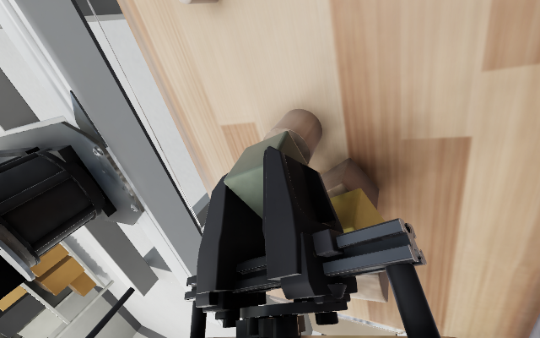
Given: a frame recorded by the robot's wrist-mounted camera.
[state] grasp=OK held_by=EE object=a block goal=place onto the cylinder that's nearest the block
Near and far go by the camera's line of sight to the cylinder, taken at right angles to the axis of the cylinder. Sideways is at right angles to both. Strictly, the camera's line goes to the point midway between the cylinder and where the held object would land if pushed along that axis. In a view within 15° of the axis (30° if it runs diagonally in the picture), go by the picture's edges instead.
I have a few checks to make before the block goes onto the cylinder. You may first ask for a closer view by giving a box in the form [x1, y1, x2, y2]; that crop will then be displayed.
[210, 90, 340, 220]
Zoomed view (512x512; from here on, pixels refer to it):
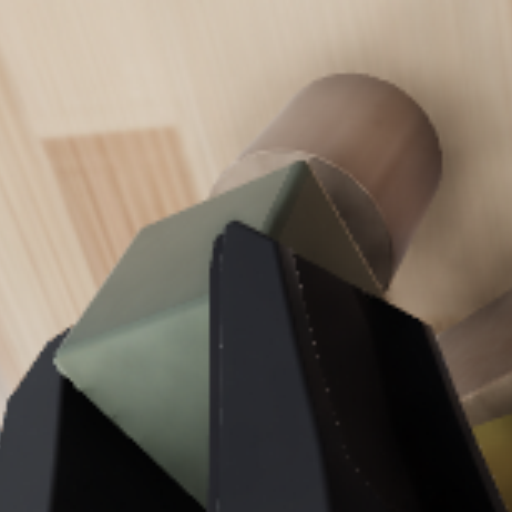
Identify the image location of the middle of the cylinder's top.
(293, 246)
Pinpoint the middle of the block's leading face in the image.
(271, 279)
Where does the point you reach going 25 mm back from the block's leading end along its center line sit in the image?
(217, 408)
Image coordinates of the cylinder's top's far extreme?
(248, 309)
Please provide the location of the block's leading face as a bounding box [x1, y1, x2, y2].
[134, 154, 409, 382]
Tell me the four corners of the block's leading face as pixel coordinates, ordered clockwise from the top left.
(134, 226), (306, 154), (409, 333), (242, 382)
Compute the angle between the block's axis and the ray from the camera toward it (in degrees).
38°
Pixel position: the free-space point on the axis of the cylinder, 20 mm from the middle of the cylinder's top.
(236, 325)
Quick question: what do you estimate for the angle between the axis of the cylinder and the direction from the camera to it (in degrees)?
37°
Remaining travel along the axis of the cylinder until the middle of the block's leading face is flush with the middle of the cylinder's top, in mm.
9.2 mm
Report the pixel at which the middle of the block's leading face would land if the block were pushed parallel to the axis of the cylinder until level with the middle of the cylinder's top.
(295, 245)
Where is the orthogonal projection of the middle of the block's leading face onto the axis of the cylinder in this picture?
(269, 280)
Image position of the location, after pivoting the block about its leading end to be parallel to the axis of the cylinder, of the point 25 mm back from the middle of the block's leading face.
(188, 395)
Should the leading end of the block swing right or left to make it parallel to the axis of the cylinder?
right
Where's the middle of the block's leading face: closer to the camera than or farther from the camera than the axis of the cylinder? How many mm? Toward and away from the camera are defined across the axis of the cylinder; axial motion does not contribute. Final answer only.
closer, 0.3 mm
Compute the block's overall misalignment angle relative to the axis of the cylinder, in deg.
8°
